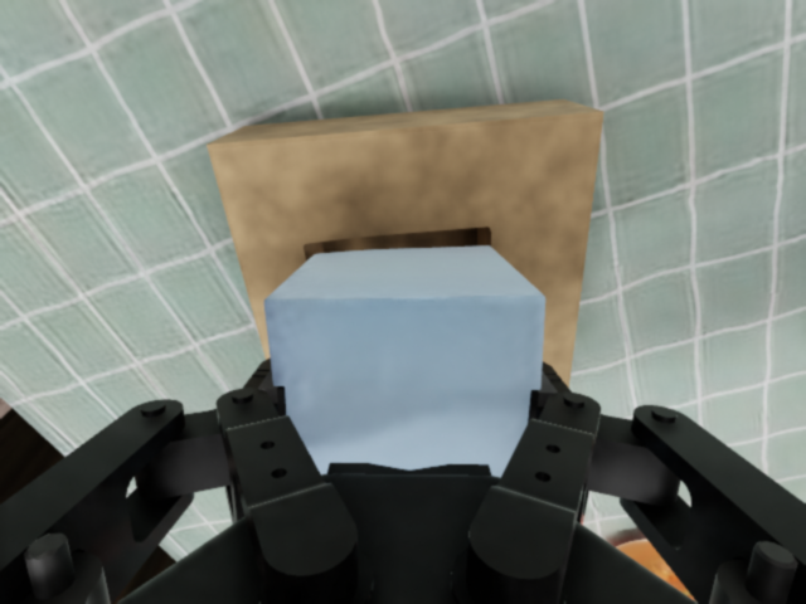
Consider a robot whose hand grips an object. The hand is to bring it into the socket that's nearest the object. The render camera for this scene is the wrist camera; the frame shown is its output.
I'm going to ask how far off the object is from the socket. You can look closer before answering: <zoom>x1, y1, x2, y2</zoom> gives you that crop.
<zoom>60, 60, 560, 560</zoom>
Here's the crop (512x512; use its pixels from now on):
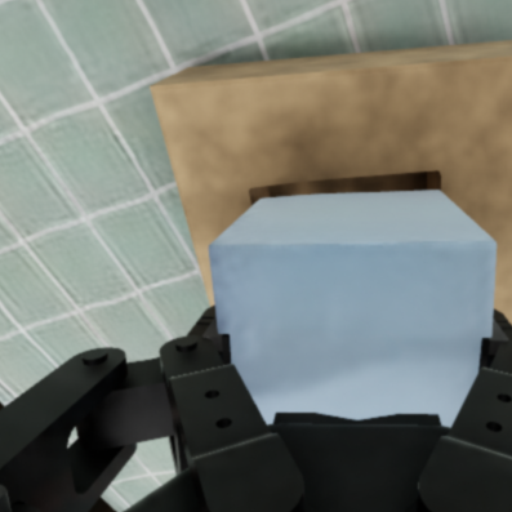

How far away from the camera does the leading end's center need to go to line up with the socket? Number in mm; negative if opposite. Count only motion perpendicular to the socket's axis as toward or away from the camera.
-0.3

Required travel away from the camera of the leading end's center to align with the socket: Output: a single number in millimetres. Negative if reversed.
-0.3

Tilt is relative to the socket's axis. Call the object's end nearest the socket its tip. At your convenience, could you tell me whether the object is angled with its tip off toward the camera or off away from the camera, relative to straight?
Away

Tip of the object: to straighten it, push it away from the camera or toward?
Toward

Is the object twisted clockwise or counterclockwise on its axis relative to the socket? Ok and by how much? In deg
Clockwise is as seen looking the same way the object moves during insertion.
2.8 deg clockwise

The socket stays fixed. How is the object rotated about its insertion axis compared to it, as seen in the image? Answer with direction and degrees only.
clockwise 2.8 degrees
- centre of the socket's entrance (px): (351, 264)
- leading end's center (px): (352, 281)
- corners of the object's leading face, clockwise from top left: (258, 194), (440, 189), (437, 359), (272, 364)
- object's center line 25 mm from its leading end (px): (352, 306)
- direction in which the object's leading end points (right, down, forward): [0.00, -0.27, 0.96]
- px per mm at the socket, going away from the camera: 2.0
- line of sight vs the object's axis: 19.7 deg
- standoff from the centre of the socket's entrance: 13.2 mm
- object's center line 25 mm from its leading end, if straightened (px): (352, 320)
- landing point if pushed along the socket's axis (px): (352, 264)
